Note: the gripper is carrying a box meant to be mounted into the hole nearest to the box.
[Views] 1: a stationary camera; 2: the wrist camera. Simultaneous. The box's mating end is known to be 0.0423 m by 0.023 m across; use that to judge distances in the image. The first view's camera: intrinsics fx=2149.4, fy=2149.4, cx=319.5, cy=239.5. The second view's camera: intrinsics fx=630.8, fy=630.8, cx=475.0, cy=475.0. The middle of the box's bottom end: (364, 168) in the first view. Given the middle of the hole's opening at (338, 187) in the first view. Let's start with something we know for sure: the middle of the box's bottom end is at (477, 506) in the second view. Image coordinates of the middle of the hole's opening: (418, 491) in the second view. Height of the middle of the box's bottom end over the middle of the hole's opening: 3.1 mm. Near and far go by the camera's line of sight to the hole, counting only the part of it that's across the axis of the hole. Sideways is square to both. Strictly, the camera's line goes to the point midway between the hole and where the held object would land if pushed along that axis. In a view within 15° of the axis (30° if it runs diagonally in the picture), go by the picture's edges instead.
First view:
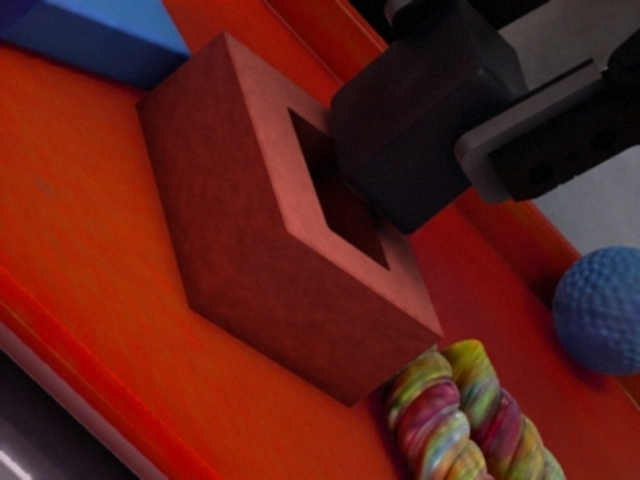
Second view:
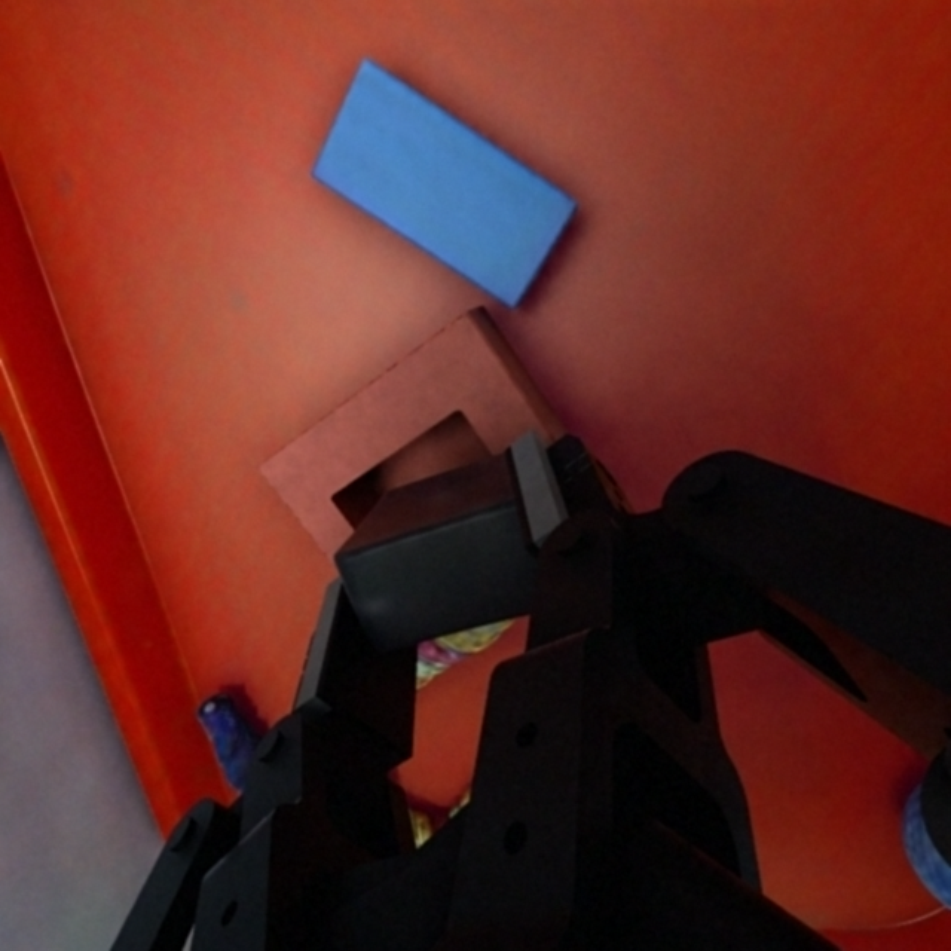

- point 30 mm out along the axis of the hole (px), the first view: (435, 111)
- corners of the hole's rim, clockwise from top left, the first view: (285, 105), (348, 151), (392, 273), (328, 228)
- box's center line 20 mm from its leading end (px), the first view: (426, 117)
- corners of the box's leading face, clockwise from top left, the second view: (388, 489), (539, 439), (568, 524), (420, 568)
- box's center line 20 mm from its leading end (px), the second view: (466, 535)
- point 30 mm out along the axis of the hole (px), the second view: (387, 536)
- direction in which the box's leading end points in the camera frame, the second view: [0.13, -0.27, 0.95]
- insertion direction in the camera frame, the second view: [0.14, -0.30, 0.94]
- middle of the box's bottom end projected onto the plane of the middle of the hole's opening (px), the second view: (479, 502)
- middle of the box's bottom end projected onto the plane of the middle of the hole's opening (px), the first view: (355, 176)
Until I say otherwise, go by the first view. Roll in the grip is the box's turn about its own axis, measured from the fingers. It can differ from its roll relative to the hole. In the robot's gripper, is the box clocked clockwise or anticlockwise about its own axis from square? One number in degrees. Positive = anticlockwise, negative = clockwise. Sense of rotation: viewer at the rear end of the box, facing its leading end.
-19.2
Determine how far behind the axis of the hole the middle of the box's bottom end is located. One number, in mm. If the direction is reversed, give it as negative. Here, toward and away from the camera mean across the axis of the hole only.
16
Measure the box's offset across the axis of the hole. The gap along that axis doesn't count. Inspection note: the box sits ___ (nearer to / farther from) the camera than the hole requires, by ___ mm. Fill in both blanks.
Farther from, 16 mm
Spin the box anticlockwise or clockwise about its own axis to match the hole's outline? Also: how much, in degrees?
anticlockwise, 15.0°
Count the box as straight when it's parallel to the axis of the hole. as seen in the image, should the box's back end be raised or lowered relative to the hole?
it should be lowered.
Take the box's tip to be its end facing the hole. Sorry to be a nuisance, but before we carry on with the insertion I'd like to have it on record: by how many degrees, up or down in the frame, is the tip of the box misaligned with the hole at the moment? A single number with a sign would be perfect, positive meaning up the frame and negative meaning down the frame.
-1.7°
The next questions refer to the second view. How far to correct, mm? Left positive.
15 mm
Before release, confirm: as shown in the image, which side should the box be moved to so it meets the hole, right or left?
Left
